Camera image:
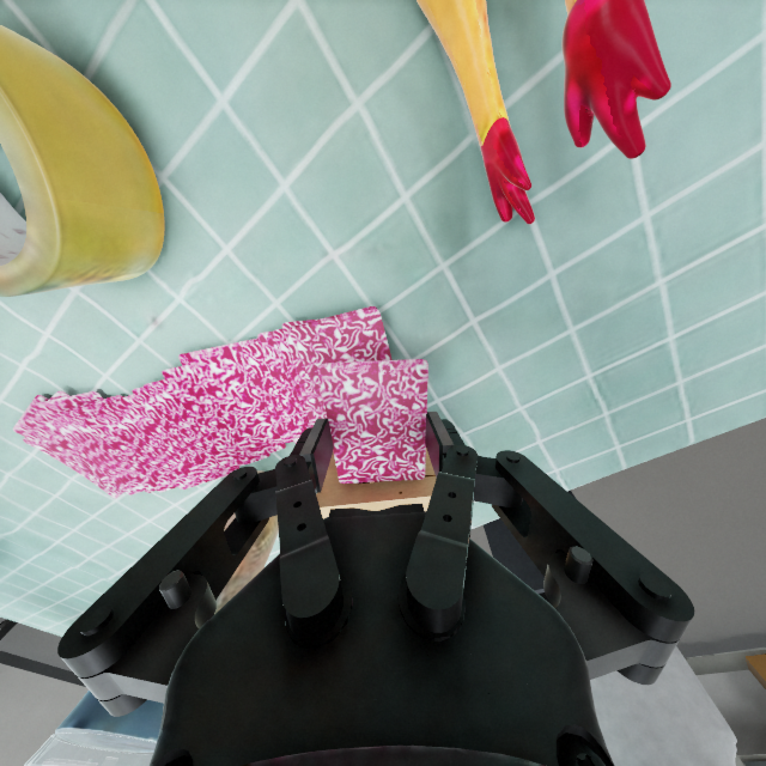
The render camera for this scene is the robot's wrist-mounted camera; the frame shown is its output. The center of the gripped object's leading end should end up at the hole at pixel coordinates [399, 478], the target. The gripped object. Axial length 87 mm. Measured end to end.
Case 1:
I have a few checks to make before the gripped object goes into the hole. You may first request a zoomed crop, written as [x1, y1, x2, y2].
[280, 290, 520, 530]
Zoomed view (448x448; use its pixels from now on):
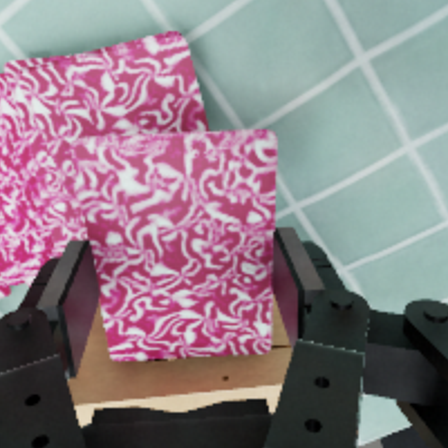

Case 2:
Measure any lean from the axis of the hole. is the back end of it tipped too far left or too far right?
right

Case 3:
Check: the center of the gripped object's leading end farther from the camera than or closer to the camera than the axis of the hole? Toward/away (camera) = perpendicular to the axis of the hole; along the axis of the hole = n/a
Closer

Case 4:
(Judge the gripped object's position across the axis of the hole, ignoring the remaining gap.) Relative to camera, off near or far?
Near
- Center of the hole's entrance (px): (223, 351)
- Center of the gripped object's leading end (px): (191, 357)
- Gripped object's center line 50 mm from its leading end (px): (181, 243)
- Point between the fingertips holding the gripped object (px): (183, 263)
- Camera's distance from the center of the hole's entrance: 18.5 cm
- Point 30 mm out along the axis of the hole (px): (214, 289)
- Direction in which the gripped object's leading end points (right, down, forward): [0.06, 0.88, 0.47]
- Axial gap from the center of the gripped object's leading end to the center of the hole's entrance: 3.0 mm
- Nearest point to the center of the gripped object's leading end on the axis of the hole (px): (222, 345)
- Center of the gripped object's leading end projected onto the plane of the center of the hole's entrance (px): (192, 363)
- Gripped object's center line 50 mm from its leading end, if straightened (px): (169, 245)
